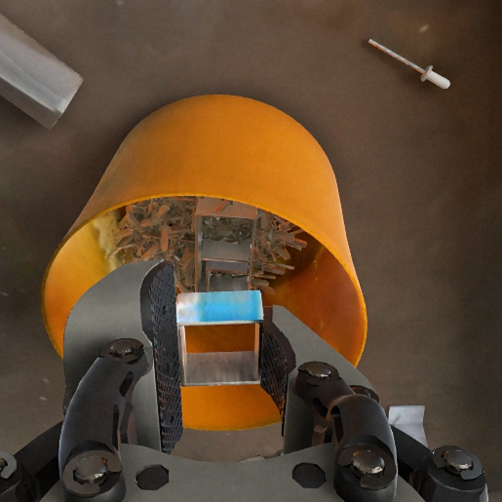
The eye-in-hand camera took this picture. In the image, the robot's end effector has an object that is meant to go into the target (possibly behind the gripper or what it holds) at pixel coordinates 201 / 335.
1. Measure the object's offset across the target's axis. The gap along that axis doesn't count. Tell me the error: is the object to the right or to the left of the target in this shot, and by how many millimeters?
To the right, 5.5 millimeters
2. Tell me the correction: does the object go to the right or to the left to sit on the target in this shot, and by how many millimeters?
To the left, 5.5 millimeters
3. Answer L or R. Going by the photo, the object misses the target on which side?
R
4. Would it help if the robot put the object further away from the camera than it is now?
Yes
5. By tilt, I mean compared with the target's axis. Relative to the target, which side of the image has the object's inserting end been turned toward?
Left
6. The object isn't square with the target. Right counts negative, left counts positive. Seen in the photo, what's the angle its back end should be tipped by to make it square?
5°
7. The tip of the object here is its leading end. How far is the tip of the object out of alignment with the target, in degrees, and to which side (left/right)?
5 degrees, left
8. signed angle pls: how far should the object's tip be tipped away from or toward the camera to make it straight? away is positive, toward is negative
-4°
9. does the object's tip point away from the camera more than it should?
yes
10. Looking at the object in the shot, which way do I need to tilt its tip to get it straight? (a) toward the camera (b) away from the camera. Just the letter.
a
